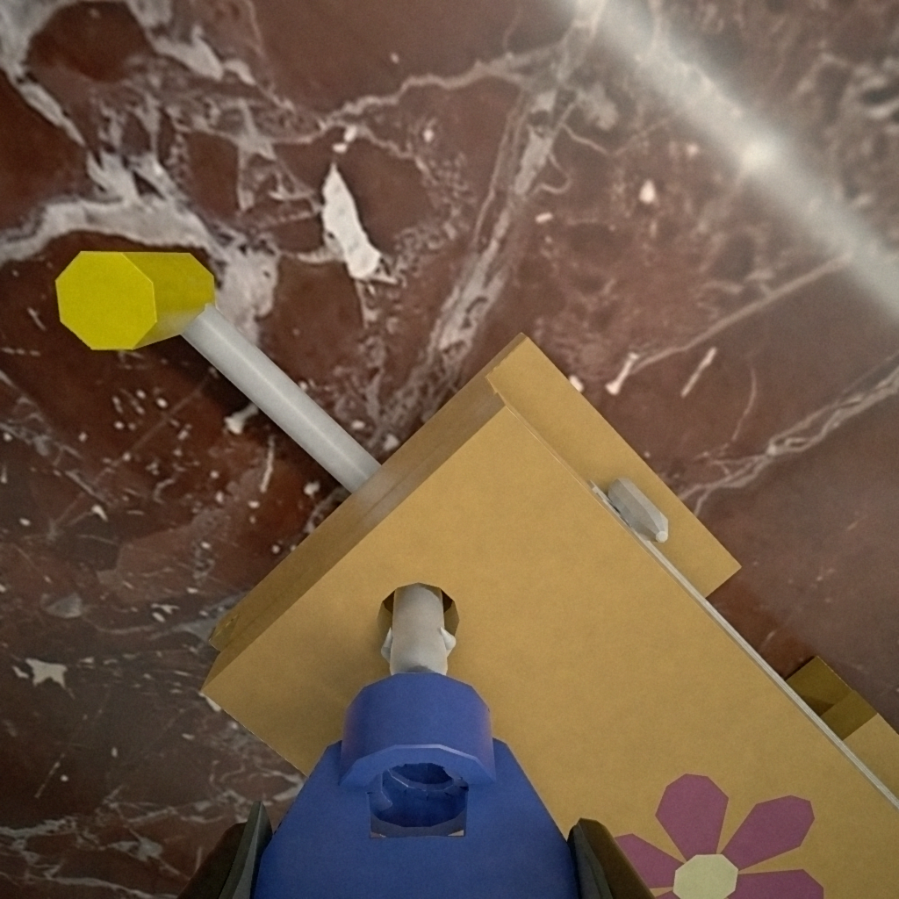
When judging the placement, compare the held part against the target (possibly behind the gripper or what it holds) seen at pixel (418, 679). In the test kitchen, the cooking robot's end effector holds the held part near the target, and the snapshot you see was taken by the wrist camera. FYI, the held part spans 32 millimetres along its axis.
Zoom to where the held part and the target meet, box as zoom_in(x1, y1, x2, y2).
zoom_in(250, 579, 570, 899)
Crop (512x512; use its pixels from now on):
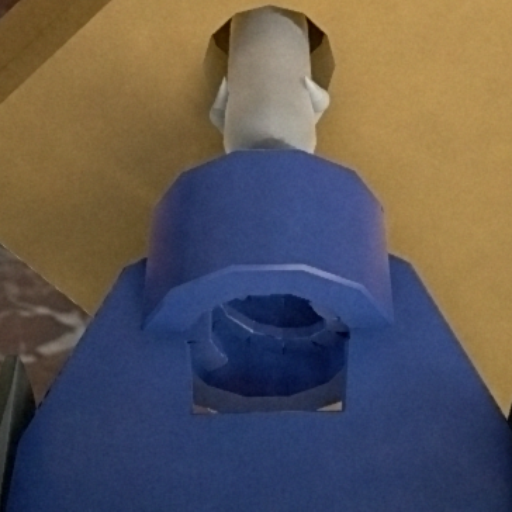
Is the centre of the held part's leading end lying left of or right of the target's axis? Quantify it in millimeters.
0 mm
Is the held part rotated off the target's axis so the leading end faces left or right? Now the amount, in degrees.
0°
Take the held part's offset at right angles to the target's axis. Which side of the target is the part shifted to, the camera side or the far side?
The far side, 3 mm.
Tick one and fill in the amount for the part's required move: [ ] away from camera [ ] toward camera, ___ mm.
Toward camera, 3 mm
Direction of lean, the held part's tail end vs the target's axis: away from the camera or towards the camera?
Away
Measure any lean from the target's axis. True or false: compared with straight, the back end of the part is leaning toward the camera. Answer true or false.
false
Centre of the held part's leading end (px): [268, 223]
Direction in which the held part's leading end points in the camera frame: [-0.03, -0.52, 0.85]
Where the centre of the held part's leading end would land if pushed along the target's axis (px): [268, 183]
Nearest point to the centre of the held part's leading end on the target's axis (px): [270, 198]
